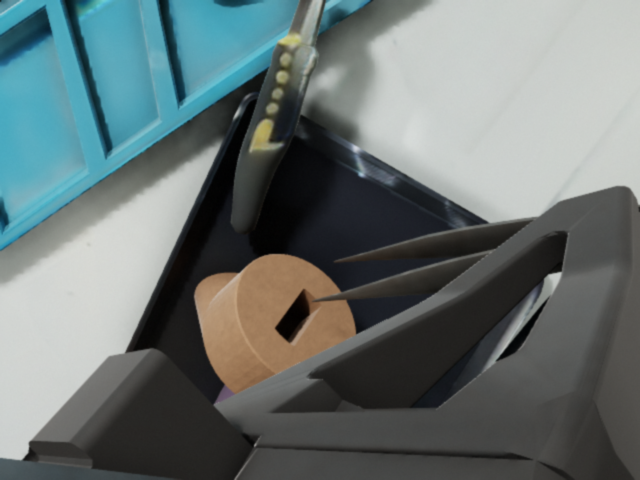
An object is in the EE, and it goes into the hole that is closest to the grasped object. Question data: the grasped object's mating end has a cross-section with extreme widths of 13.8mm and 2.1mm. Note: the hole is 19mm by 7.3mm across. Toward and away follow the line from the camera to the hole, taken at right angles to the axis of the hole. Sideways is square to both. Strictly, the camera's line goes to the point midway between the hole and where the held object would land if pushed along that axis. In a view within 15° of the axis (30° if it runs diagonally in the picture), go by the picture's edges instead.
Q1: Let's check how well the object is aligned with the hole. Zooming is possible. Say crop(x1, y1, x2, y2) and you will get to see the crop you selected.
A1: crop(200, 130, 490, 420)
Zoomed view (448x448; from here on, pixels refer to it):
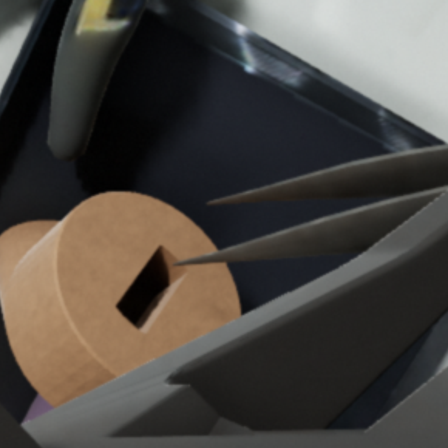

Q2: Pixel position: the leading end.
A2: (190, 233)

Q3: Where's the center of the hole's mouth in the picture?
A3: (153, 288)

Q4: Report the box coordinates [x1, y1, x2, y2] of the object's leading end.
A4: [171, 201, 209, 266]

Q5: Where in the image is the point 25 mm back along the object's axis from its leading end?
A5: (280, 218)

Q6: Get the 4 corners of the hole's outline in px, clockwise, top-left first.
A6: (161, 243), (189, 270), (144, 335), (114, 307)

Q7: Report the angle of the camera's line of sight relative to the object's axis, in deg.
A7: 35

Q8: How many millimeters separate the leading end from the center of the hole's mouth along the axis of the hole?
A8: 11.6 mm

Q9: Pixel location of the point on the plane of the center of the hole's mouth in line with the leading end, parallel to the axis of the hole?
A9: (154, 262)

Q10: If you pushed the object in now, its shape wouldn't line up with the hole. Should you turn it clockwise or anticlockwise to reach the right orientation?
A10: Turn it clockwise.

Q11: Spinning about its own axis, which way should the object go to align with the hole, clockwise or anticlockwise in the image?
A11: It should go clockwise.

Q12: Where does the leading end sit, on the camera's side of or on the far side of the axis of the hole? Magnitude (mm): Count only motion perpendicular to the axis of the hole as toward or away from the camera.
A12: 4.3 mm to the far side

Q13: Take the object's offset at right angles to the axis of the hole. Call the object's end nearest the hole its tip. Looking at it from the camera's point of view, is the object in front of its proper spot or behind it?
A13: behind

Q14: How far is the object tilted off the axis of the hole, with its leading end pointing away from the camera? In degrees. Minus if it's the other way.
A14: 15

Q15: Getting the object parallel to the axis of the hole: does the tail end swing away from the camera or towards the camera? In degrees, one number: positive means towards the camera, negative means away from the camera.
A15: -15

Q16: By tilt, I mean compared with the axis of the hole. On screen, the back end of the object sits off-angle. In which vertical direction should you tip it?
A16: Up

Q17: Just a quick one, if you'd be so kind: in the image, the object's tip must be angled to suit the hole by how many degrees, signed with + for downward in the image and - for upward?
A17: +17°

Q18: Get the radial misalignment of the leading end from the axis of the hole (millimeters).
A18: 5.5
